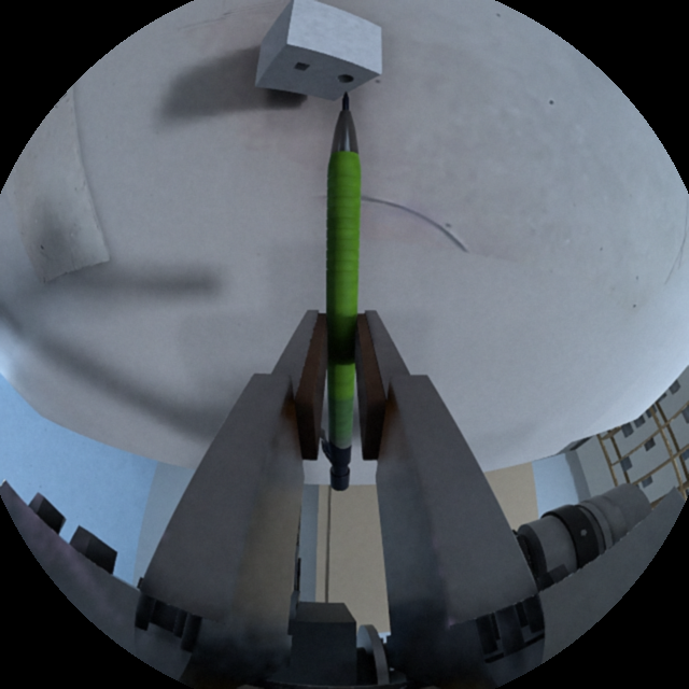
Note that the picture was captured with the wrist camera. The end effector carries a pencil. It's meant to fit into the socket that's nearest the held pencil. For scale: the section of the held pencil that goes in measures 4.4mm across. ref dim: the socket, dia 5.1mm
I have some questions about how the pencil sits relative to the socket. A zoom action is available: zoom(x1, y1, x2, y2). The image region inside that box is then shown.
zoom(280, 40, 390, 150)
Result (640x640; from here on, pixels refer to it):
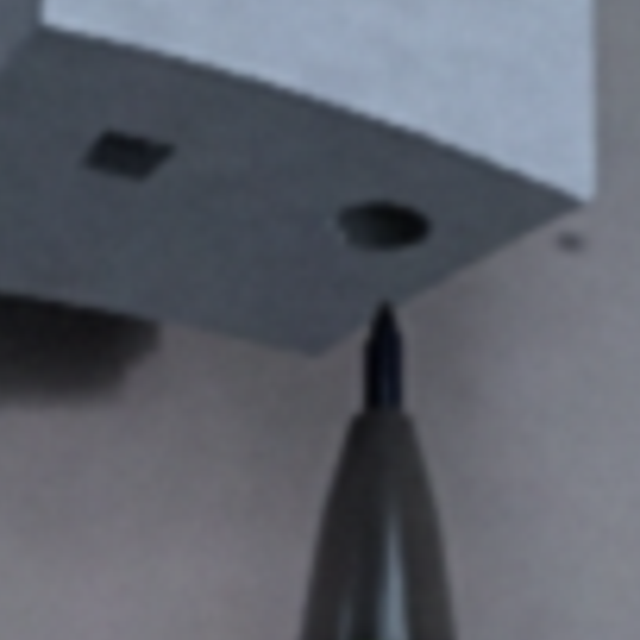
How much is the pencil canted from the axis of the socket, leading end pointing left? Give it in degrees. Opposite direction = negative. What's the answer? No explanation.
0.4
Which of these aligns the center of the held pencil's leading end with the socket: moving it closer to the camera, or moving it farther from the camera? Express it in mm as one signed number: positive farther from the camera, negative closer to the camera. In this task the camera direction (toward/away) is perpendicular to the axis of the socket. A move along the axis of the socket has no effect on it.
-4.0
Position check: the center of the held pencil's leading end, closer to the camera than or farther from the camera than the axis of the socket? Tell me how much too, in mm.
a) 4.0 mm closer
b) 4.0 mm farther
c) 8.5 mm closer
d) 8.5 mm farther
b
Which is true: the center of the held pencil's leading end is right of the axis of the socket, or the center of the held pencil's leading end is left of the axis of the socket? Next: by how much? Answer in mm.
Right, 0.4 mm
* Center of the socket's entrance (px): [379, 226]
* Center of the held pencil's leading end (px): [385, 302]
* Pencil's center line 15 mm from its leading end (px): [378, 534]
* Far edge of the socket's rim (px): [378, 250]
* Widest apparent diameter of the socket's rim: 103 px
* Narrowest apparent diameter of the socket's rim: 47 px
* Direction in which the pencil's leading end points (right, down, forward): [0.02, -0.91, -0.41]
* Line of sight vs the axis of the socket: 56.8 degrees
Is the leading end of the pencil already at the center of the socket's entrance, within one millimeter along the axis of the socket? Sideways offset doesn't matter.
No
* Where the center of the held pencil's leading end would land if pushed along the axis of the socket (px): [387, 263]
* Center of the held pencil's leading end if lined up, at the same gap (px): [378, 267]
